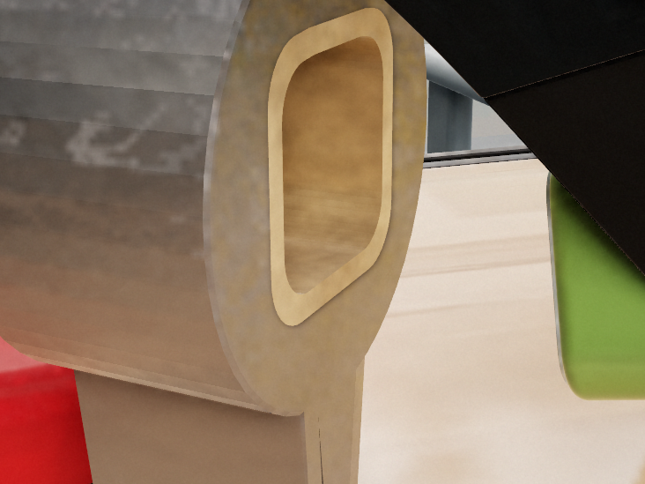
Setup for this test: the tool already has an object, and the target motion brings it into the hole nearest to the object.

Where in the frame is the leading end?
(577,271)
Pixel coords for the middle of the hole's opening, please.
(336,162)
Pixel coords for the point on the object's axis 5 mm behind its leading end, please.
(616,269)
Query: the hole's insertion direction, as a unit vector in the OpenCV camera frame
[-0.87, -0.13, 0.48]
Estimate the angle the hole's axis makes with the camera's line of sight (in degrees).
66°
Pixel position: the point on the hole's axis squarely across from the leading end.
(591,190)
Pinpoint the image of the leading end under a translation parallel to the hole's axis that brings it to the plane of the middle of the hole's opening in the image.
(322,235)
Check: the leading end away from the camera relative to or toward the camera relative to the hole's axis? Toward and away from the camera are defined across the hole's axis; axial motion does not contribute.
toward
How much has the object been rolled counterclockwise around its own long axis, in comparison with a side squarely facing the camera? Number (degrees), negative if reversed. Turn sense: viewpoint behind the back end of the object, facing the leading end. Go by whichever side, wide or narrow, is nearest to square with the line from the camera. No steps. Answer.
2
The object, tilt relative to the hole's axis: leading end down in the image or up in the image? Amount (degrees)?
down, 12°
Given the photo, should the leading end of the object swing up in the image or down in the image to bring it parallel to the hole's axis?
up
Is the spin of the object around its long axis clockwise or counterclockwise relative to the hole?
clockwise
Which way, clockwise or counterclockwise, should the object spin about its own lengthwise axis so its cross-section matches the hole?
counterclockwise
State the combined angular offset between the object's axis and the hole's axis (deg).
12°
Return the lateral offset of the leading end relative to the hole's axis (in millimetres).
11.1 mm
